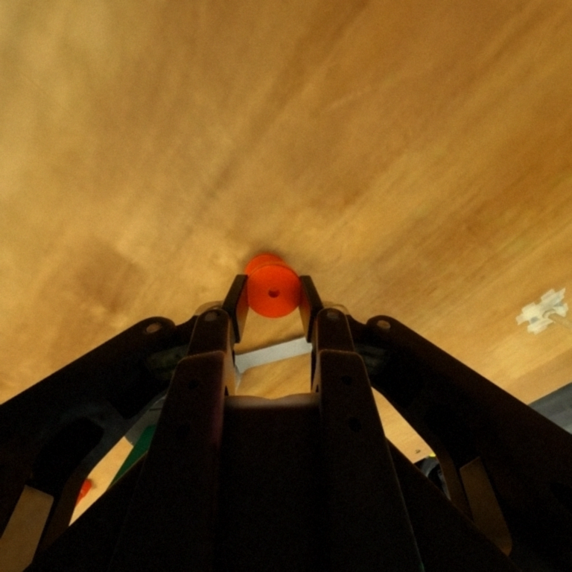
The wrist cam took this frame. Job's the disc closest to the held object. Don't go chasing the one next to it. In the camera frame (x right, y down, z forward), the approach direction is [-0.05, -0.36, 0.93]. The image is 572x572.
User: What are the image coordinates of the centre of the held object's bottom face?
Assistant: [274, 287]
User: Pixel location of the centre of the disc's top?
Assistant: [267, 276]
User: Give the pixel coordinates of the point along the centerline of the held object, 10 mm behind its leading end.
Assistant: [274, 293]
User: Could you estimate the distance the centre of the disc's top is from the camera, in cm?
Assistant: 14.1 cm
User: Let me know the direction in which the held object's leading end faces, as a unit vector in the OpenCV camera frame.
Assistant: [-0.06, -0.36, 0.93]
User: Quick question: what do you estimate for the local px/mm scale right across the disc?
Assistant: 1.2
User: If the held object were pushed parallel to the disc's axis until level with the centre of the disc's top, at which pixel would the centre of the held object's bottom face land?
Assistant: [274, 275]
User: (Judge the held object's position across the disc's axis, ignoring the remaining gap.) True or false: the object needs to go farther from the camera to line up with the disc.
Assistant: True
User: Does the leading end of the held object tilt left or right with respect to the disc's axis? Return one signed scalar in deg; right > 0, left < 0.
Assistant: 0
